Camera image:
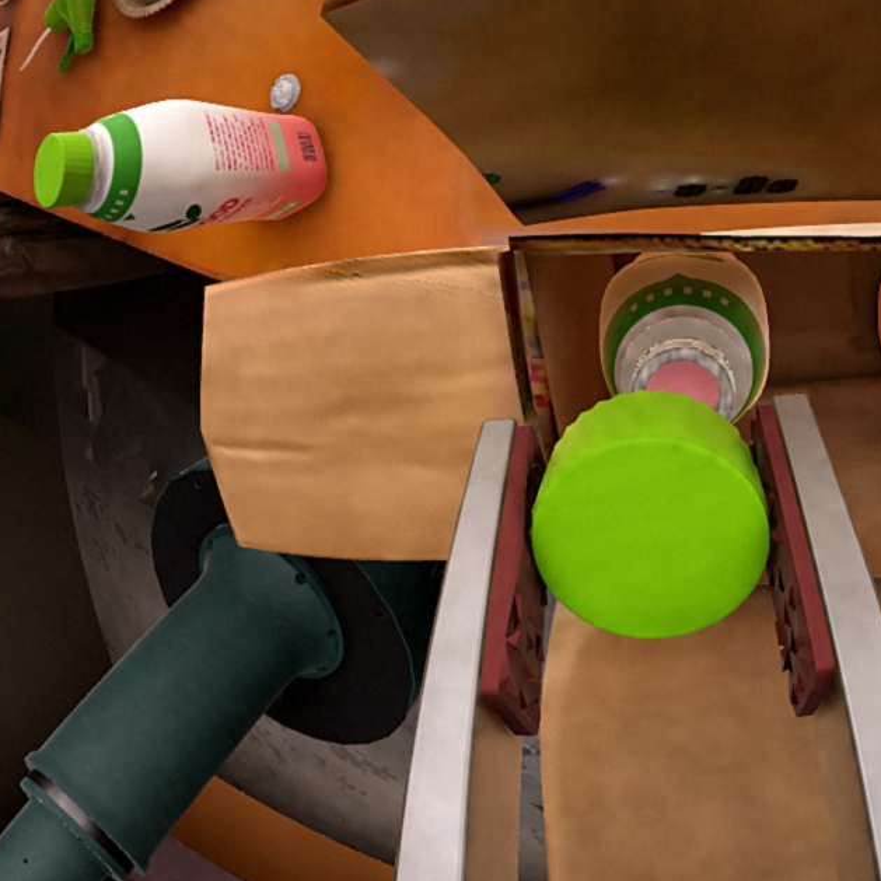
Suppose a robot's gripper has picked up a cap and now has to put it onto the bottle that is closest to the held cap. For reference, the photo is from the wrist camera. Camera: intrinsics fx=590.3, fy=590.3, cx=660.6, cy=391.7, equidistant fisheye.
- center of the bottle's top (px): (682, 397)
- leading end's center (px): (651, 491)
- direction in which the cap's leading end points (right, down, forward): [-0.01, -0.29, 0.96]
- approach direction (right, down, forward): [0.05, -0.30, 0.95]
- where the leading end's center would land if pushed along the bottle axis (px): (667, 379)

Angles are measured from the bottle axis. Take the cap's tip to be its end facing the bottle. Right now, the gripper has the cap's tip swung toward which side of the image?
Left

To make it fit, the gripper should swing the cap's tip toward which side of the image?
Right

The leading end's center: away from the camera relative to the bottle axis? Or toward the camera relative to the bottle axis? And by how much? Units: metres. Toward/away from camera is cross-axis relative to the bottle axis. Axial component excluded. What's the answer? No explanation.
toward, 0.0041 m
